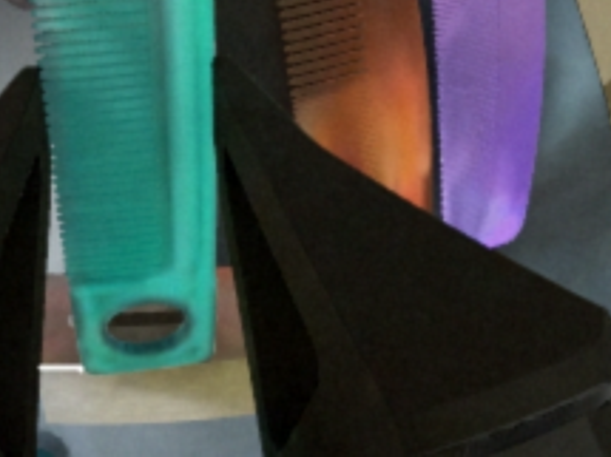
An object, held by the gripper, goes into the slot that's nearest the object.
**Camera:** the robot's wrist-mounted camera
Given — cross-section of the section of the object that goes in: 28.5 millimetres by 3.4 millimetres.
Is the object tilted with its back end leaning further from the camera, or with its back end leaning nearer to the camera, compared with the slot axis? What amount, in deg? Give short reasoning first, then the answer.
If it were straight, the object would be seen about 30° from end-on
It's seen about 36° from end-on
Its back end leans 36 - 30 = 6° further from the camera, so its leading end points nearer to the camera
=> Further, 6°
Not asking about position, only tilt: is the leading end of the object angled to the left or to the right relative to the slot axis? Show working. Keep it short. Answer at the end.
Leading end at [149, 365]
50 mm back along its center line: [136, 207]
If it were straight, that would be at [153, 227]
The difference has a component of 17.3 px to the left
At about 5.79 px/mm, that's 17.3 / 5.79 = 3.0 mm
Its back end leans asin(3.0 / 50) = 3° that way, so its leading end points to the right
=> Right
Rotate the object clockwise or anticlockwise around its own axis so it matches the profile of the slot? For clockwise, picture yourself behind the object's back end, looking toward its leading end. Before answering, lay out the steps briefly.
Across its leading end, its midline runs from [85, 372] to [212, 355]
Matched to the slot, that would run from [85, 368] to [213, 359]
So it's rolled about 5° anticlockwise
=> Clockwise
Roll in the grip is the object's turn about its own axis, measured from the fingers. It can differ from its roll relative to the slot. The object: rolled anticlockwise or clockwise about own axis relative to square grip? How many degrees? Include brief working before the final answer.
Across its leading end, its midline runs from [85, 372] to [212, 355]
Square in the fingers, that would run from [85, 367] to [213, 360]
So it's rolled about 6° anticlockwise
=> Anticlockwise, 6°
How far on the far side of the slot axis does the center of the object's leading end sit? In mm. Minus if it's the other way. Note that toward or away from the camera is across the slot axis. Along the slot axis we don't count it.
-20.4
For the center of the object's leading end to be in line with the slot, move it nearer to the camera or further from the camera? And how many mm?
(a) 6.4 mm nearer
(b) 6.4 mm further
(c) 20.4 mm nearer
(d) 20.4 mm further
d
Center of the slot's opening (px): [129, 319]
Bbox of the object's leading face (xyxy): [85, 351, 212, 377]
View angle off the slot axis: 34°
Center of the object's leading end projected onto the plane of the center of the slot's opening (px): [148, 385]
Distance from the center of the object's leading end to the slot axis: 20.9 mm
